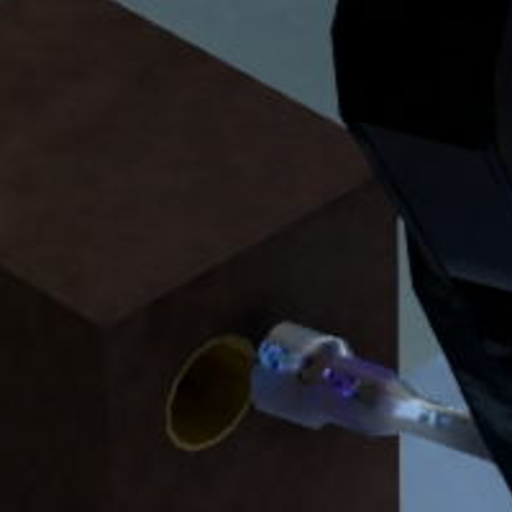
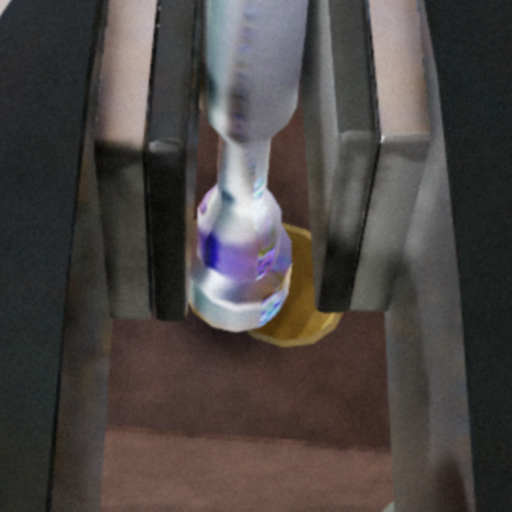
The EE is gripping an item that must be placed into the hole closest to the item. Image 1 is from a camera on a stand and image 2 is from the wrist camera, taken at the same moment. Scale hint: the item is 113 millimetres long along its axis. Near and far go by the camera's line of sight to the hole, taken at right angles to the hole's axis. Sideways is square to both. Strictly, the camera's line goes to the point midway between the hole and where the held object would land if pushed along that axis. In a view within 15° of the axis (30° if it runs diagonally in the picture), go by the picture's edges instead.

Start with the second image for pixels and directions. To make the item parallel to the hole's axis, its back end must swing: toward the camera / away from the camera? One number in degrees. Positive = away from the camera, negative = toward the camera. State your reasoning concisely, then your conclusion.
Leading end at (235, 282)
30 mm back along its center line: (244, 124)
If it were straight, that would be at (324, 120)
The difference has a component of 38.7 px toward the camera
At about 9.84 px/mm, that's 38.7 / 9.84 = 3.9 mm
Its back end leans asin(3.9 / 30) = 7° that way, so its leading end points away from the camera
Final answer: +7
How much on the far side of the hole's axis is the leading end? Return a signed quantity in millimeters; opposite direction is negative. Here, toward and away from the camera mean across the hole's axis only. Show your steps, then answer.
The second image: leading end at (235, 282), hole at (281, 282)
The first image: leading end at (276, 366), hole at (212, 393)
Let g be the gap along the axis, d the offset away from the second image's camera, and s the offset to the right in the second image
s ≈ -3.9 mm
In the second image it looks -2.4 mm out along the axis: 0.52 g + 0.86 d + 0.02 s = -2.4
In the first image it looks 4.5 mm out along the axis: 0.8 g + 0.2 d - 0.56 s = 4.5
Solving: g = 4.2 mm, d = -5.2 mm
Final answer: -5.2
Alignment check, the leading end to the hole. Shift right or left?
right
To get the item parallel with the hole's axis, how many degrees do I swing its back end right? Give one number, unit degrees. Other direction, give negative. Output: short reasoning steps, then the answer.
Leading end at (235, 282)
30 mm back along its center line: (244, 124)
If it were straight, that would be at (324, 120)
The difference has a component of 66.8 px left
At about 12.31 px/mm, that's 66.8 / 12.31 = 5.4 mm
Its back end leans asin(5.4 / 30) = 10° that way, so its leading end points right
Final answer: +10
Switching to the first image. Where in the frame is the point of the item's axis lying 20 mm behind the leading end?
(428, 418)
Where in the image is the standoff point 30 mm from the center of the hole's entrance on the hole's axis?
(403, 508)
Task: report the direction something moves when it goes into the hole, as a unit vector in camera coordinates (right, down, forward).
[-0.71, -0.38, 0.59]
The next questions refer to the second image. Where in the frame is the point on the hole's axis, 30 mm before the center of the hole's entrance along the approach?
(374, 127)
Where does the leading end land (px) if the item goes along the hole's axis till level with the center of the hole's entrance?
(225, 300)
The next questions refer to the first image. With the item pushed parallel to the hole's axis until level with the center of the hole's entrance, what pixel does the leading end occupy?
(250, 351)
